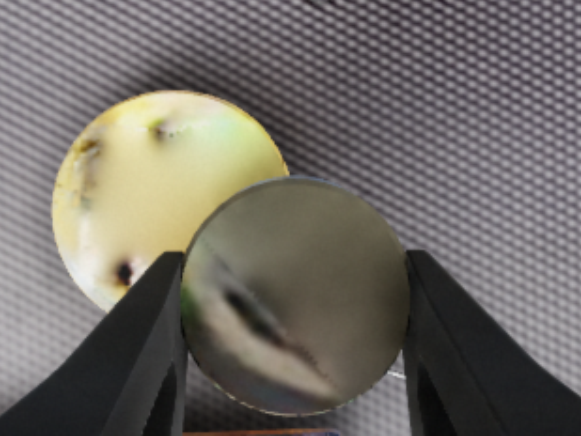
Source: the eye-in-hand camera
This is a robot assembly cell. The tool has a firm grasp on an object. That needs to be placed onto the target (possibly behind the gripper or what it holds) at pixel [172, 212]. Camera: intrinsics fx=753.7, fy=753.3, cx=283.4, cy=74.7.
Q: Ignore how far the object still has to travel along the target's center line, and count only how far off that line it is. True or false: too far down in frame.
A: True
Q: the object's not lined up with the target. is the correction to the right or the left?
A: to the left
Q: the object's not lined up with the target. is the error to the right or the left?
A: to the right
